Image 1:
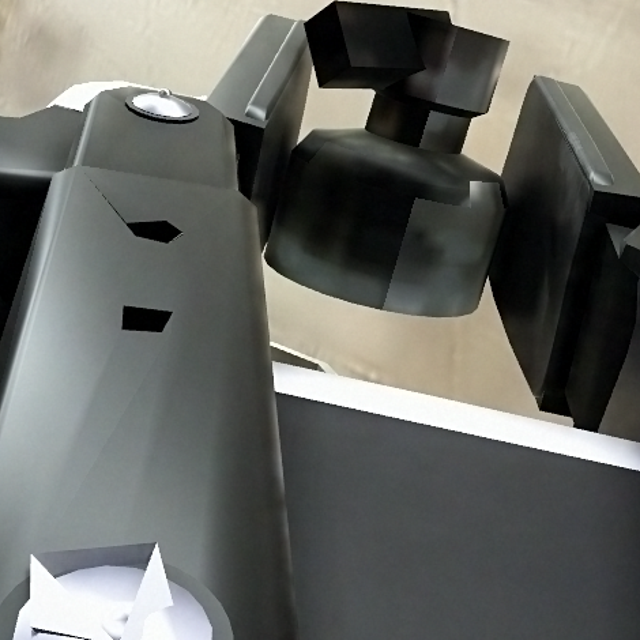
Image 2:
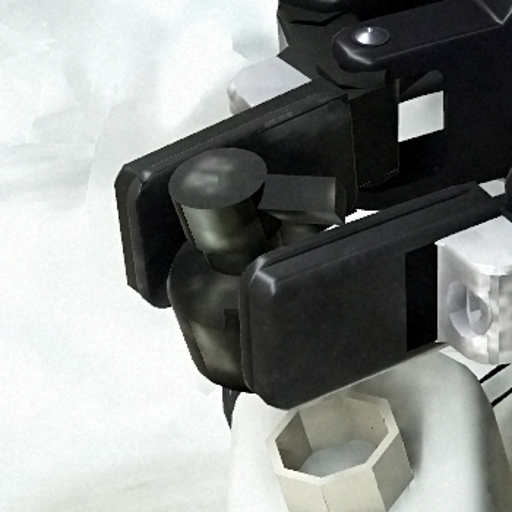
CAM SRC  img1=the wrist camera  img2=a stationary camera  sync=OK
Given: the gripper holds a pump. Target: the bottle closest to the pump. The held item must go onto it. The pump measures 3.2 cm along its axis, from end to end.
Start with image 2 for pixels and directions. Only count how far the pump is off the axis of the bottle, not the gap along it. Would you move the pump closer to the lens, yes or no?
Yes
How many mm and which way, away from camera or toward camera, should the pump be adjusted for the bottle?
8.3 mm toward the camera.
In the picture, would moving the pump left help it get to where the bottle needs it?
No
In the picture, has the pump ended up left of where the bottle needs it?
Yes
